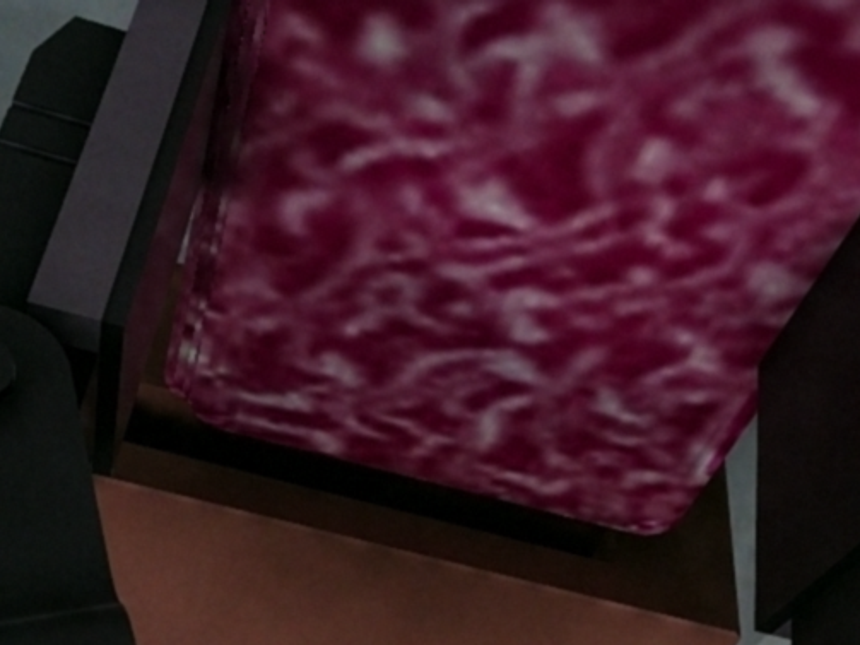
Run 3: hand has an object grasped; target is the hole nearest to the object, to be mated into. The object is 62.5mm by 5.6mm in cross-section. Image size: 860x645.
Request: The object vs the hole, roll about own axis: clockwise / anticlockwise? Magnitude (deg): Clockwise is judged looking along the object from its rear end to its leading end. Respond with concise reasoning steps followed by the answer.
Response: Across its leading end, its midline runs from (187, 404) to (651, 519)
Matched to the hole, that would run from (189, 399) to (651, 524)
So it's rolled about 2° anticlockwise
Final answer: Anticlockwise, 2°
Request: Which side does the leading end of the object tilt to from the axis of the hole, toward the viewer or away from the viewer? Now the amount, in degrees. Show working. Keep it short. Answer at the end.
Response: If it were straight, the object would be seen about 47° from end-on
It's seen about 41° from end-on
Its rear end leans 47 - 41 = 6° toward the viewer, so its leading end points away from the viewer
Final answer: Away, 6°
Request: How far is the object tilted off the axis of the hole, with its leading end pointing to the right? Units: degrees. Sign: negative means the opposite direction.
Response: -2
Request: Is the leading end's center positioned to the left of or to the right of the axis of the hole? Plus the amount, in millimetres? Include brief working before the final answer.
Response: Leading end at (427, 463), hole at (355, 467)
Gap along the axis ≈ 5.2 mm
Pushed straight in, it lands at (416, 493)
Its miss has a component of 65.8 px to the right
Scale that way ≈ 8.33 px/mm
Offset = 65.8 / 8.33 = 7.9 mm
Final answer: Right, 7.9 mm
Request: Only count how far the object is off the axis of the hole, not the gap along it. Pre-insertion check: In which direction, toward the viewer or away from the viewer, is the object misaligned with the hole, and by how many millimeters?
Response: Toward the viewer, 0.9 mm
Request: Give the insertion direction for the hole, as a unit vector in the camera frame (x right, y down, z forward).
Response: [-0.28, 0.67, 0.69]
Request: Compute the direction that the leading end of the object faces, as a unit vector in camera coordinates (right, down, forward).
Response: [-0.29, 0.58, 0.76]
